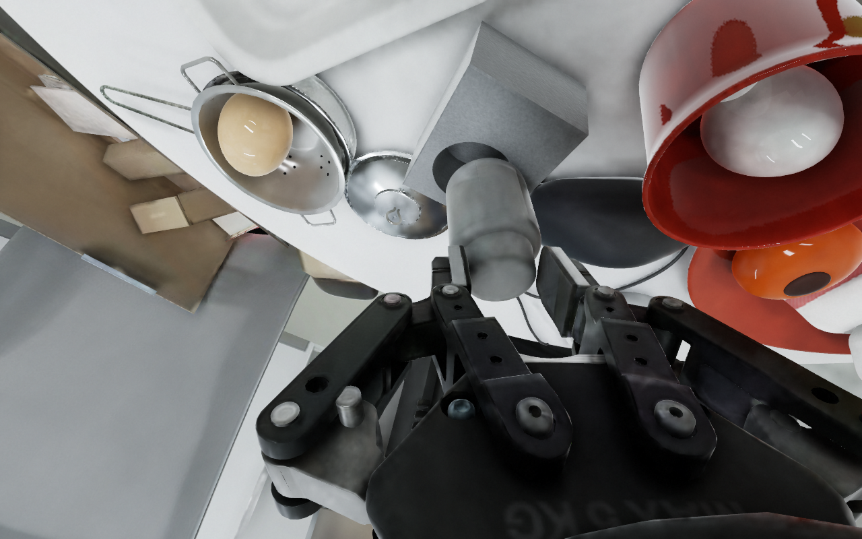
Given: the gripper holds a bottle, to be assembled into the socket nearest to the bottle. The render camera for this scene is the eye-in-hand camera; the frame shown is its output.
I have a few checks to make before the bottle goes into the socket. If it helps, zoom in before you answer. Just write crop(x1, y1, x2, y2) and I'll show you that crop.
crop(370, 110, 590, 330)
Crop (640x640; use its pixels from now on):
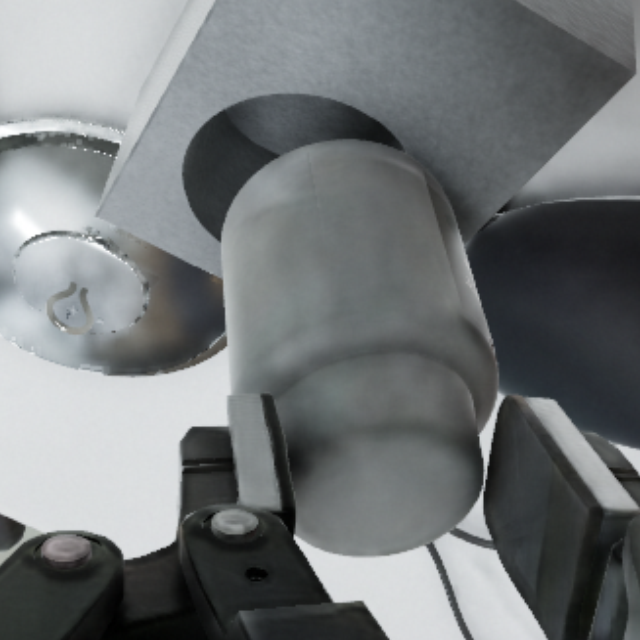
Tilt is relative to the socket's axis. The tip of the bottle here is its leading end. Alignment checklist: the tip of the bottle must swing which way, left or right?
right
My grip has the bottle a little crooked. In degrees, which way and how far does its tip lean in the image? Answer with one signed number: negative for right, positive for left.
10.7°
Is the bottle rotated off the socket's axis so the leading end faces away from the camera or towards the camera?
away
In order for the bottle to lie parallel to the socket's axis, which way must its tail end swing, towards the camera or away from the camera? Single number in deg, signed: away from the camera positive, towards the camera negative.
12.1
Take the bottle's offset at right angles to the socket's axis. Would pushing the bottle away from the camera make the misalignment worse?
Yes
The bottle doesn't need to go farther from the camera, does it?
No, it doesn't.
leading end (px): [334, 233]
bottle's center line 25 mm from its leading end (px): [348, 308]
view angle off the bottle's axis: 32.4°
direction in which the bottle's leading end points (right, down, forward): [0.00, -0.69, 0.73]
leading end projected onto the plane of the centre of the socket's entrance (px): [337, 213]
